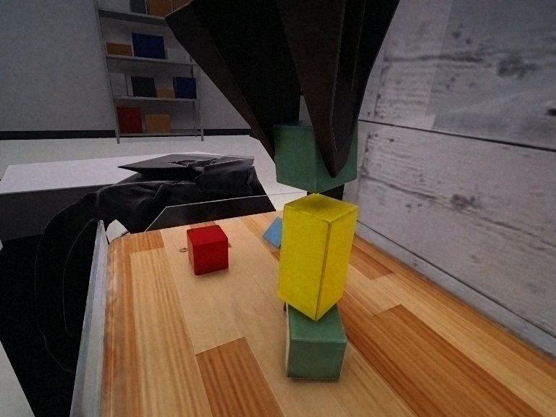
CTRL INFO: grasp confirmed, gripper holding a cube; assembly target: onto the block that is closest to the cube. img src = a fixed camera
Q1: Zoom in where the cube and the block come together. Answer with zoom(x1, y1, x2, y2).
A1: zoom(240, 120, 380, 260)
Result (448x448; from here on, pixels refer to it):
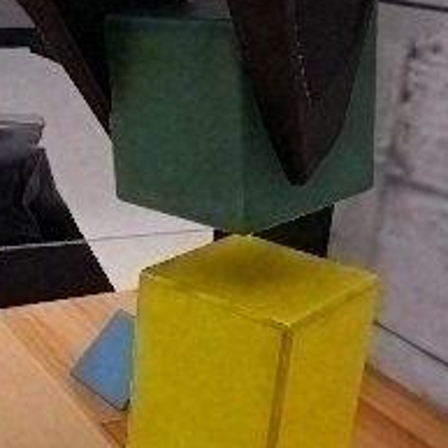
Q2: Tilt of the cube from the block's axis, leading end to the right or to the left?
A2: Right
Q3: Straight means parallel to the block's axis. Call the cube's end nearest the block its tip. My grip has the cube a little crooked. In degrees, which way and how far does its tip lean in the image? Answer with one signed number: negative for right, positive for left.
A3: -7.6°
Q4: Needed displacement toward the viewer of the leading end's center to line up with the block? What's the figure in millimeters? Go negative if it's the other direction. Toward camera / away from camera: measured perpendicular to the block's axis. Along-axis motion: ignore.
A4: 1
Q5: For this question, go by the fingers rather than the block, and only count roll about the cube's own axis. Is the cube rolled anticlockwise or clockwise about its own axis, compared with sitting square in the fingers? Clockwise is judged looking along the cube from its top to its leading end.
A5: Clockwise
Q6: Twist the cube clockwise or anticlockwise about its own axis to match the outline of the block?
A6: Anticlockwise
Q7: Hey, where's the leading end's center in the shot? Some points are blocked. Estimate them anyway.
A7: (242, 196)
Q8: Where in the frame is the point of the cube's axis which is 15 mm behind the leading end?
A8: (239, 101)
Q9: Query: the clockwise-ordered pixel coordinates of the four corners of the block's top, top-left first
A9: (136, 268), (238, 229), (382, 274), (290, 325)
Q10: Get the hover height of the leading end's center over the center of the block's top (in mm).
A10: 12
